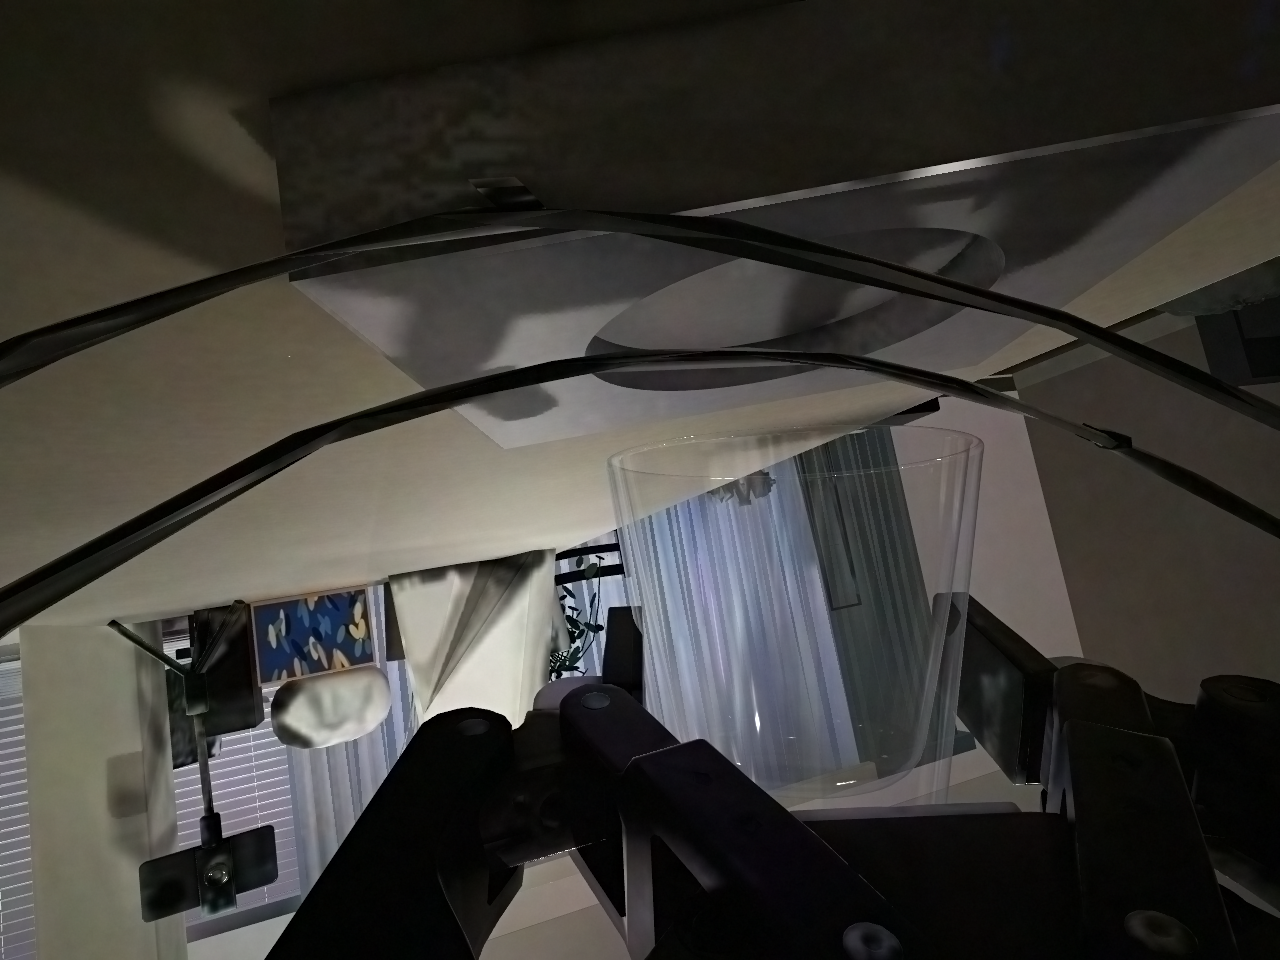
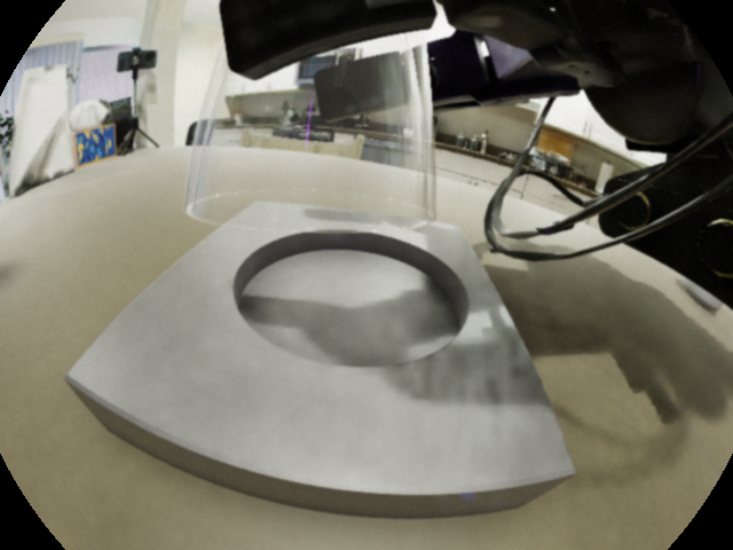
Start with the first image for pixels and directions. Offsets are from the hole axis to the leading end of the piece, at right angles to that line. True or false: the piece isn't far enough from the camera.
False
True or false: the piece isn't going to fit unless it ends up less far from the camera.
True
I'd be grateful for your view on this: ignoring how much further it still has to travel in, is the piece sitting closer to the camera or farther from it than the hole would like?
farther
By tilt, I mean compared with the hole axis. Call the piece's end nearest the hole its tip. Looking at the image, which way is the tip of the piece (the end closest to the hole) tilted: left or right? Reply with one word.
right
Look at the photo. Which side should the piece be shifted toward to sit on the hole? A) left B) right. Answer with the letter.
B
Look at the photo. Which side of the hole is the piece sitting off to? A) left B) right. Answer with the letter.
A
